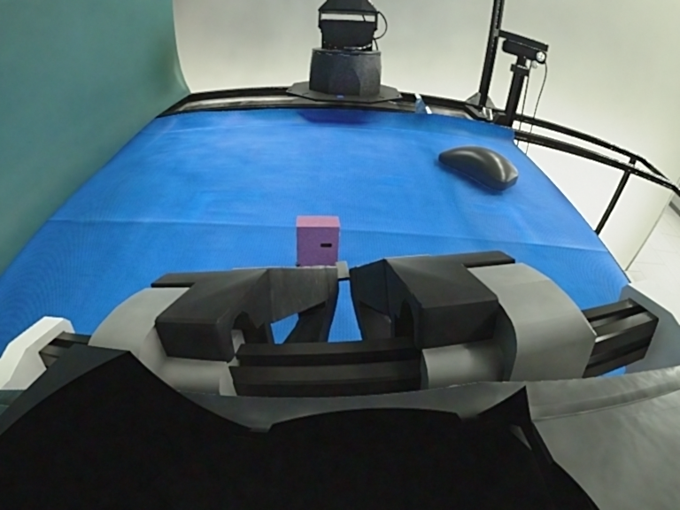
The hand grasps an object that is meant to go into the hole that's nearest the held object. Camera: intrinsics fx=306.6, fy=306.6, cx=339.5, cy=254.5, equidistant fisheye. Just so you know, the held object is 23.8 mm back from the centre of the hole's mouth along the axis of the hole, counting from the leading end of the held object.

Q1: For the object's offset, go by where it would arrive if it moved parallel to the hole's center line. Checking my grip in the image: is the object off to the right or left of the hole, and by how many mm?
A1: Right, 6 mm
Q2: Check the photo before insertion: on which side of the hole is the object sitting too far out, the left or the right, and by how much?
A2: The right, 6 mm
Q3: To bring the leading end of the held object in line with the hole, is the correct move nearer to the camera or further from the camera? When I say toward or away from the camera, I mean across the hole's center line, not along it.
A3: further
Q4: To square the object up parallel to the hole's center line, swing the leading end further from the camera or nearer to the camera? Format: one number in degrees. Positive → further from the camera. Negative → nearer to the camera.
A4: -1
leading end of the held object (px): (340, 263)
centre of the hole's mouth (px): (326, 245)
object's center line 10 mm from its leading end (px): (343, 275)
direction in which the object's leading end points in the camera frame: [-0.09, -0.47, 0.87]
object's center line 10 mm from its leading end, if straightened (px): (342, 275)
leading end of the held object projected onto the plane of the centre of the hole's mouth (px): (336, 238)
